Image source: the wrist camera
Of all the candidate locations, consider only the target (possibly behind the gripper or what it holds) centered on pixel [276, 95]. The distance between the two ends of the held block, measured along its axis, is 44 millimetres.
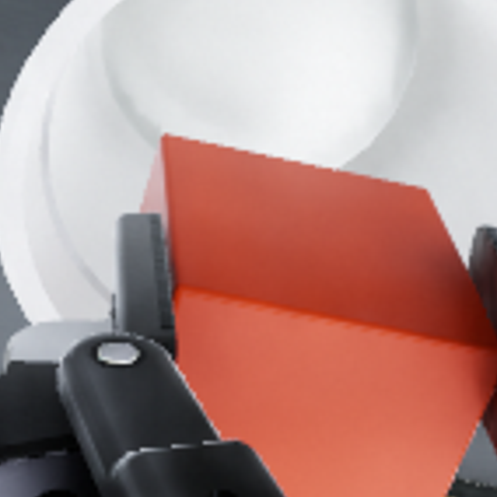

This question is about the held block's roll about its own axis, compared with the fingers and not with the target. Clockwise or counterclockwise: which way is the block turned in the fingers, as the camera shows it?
clockwise

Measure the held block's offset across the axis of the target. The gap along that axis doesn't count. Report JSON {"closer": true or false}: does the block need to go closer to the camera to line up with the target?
{"closer": true}

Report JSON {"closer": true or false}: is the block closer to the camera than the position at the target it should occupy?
{"closer": false}

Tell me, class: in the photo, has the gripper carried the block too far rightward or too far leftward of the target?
It has carried it too far leftward.

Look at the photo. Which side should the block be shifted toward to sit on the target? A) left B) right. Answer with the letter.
B
